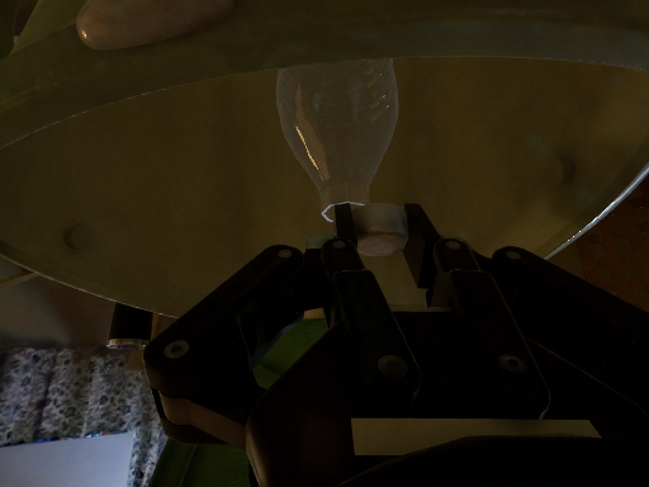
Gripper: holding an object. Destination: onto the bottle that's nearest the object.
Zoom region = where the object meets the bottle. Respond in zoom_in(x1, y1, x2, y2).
zoom_in(310, 120, 500, 310)
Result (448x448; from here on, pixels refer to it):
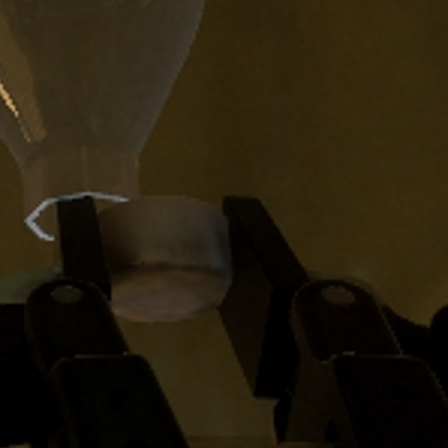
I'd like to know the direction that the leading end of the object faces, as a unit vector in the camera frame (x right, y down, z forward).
[0.00, -0.91, 0.42]
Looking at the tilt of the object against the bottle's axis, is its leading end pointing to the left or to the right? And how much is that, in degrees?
Right, 2 deg
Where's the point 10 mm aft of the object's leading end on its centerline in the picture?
(158, 276)
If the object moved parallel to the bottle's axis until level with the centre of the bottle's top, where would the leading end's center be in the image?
(153, 212)
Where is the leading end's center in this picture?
(155, 229)
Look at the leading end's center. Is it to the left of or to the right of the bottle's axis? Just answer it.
Right
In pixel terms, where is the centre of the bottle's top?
(83, 219)
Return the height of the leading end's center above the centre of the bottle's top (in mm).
4 mm
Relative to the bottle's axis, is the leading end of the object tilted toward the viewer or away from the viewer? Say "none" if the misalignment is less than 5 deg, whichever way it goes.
none
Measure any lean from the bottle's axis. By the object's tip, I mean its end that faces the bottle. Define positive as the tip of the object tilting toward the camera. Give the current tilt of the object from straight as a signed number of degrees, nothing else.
-4
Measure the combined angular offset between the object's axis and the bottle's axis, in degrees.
4 deg
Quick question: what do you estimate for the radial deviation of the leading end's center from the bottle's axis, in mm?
14 mm
